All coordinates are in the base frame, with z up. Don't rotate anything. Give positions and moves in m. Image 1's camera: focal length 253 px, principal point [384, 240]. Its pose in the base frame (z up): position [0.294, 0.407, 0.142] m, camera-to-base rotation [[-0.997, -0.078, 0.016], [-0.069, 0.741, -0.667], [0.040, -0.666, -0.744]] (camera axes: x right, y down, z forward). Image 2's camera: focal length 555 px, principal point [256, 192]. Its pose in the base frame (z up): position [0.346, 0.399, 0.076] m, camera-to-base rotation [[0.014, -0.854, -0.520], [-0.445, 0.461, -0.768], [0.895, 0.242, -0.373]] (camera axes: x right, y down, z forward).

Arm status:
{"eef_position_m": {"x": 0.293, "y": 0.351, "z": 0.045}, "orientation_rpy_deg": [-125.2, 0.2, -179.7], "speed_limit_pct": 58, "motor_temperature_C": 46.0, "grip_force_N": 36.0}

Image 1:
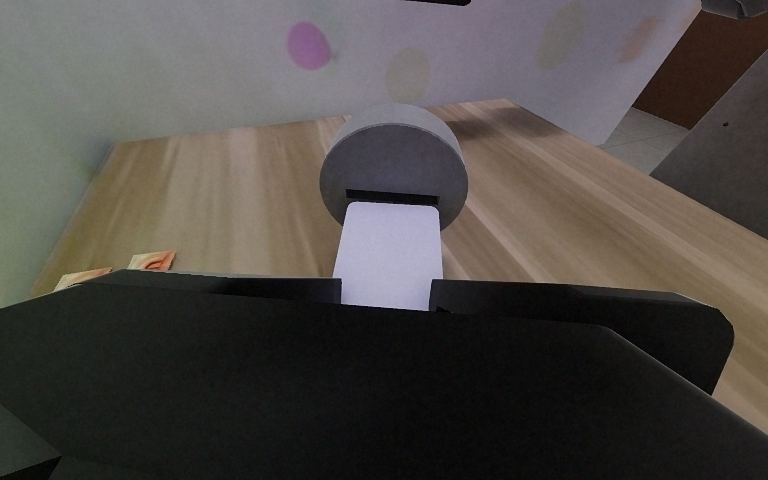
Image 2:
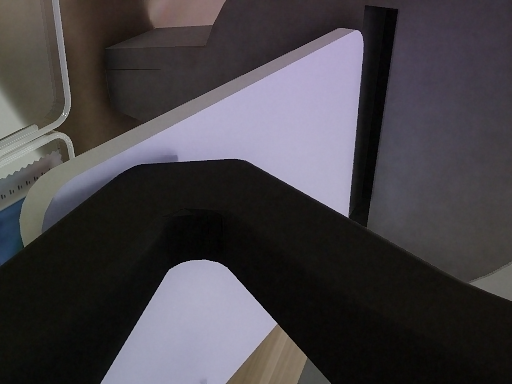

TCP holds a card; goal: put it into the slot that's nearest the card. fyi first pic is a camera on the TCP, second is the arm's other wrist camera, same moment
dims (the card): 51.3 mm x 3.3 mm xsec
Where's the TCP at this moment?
{"x": 0.293, "y": 0.351, "z": 0.045}

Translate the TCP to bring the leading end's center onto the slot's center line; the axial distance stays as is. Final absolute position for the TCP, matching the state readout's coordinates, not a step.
{"x": 0.294, "y": 0.351, "z": 0.047}
